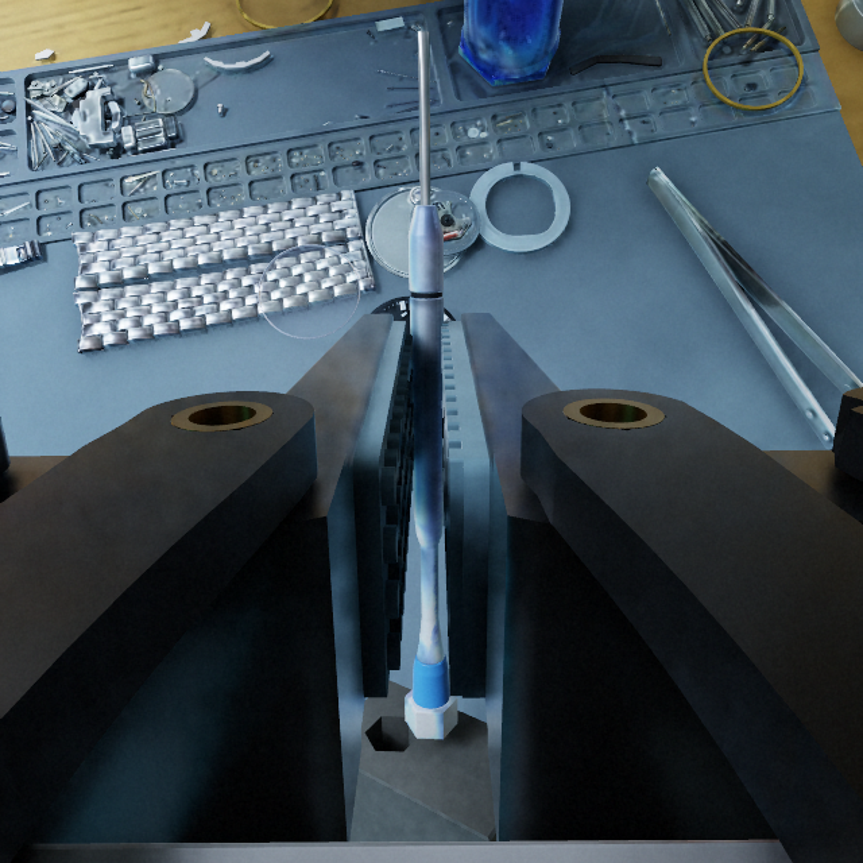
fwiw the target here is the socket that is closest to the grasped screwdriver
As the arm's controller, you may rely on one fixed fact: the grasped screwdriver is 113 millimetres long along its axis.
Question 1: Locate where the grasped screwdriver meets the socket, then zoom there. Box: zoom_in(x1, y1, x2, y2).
zoom_in(280, 540, 550, 810)
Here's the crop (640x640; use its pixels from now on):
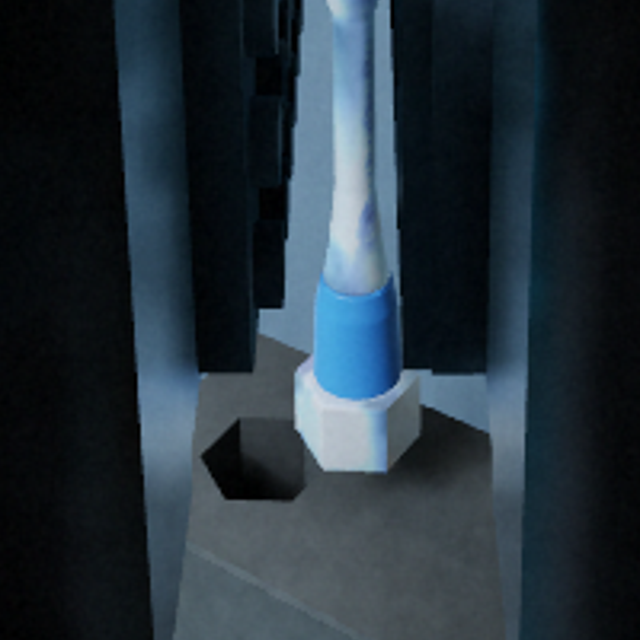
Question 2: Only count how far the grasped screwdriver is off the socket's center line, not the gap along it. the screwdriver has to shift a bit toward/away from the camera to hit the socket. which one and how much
away, 3 mm
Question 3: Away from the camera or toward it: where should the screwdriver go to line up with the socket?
Away from it
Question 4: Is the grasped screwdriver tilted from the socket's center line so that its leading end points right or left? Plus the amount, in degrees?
1° left
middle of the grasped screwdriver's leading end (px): (358, 434)
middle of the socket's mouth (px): (265, 458)
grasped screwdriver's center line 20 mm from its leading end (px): (355, 213)
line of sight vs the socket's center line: 48°
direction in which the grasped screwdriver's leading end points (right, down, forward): [0.01, 0.95, 0.32]
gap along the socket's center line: 5 mm
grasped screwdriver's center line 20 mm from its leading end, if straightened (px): (352, 215)
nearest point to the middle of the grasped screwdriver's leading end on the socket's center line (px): (262, 411)
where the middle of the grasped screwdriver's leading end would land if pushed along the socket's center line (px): (359, 482)
